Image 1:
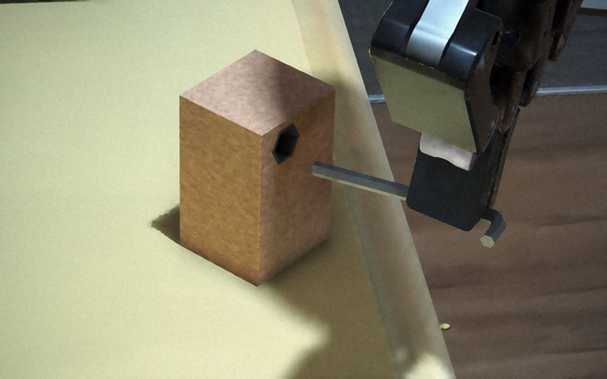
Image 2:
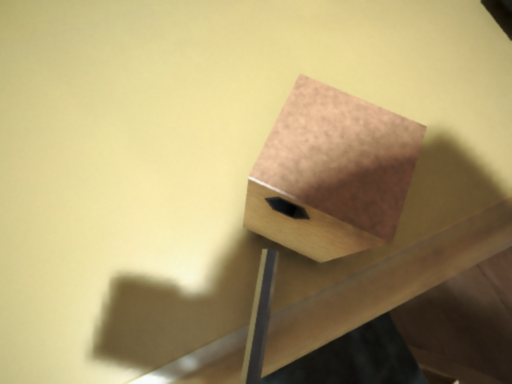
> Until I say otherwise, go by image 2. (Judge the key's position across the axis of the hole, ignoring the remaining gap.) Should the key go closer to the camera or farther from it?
Closer

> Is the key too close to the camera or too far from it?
Too far

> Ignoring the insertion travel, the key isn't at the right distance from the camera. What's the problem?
It's too far from the camera.

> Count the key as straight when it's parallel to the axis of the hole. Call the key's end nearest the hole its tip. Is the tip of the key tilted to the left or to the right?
The tip is tilted to the left.

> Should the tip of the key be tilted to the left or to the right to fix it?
The tip should be tilted to the right.

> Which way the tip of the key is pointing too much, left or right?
It points too much to the left.
